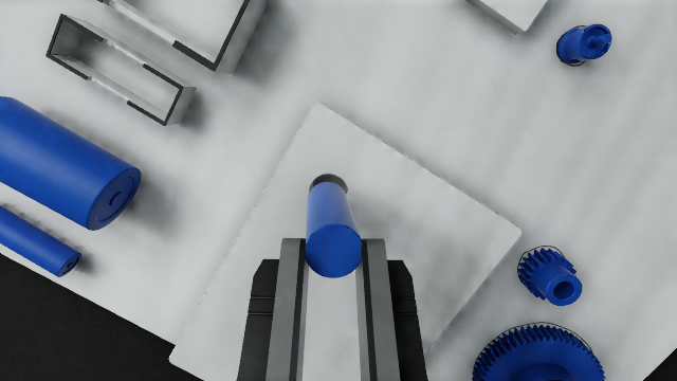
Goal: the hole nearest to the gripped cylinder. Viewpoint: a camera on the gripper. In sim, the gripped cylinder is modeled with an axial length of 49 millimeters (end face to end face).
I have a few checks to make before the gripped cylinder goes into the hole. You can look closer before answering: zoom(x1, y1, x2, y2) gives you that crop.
zoom(250, 140, 390, 280)
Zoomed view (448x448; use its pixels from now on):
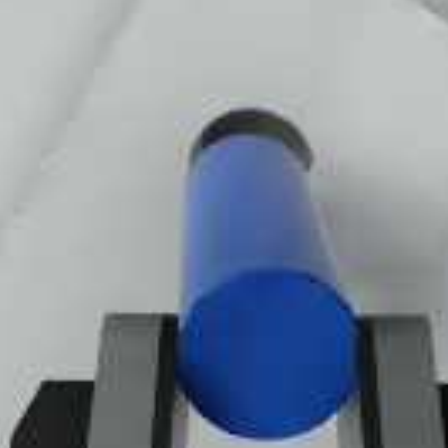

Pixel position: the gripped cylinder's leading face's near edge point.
[262, 134]

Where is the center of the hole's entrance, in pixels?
[251, 169]

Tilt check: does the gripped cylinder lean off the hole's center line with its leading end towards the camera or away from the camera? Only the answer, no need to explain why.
away

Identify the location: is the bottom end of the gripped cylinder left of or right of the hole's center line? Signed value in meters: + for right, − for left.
0.000

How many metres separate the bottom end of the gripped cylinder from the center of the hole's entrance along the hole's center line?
0.012 m

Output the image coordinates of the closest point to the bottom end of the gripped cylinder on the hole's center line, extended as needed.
[244, 194]

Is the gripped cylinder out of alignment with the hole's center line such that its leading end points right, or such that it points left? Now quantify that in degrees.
6 deg left

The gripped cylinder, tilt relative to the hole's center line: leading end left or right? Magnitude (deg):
6 deg left

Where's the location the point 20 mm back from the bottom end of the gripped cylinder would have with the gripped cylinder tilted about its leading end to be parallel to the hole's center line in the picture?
[232, 246]

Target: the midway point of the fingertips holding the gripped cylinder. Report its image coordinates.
[265, 429]

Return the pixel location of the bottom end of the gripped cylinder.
[246, 194]

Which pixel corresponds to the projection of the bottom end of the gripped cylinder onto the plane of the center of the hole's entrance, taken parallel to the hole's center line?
[252, 169]
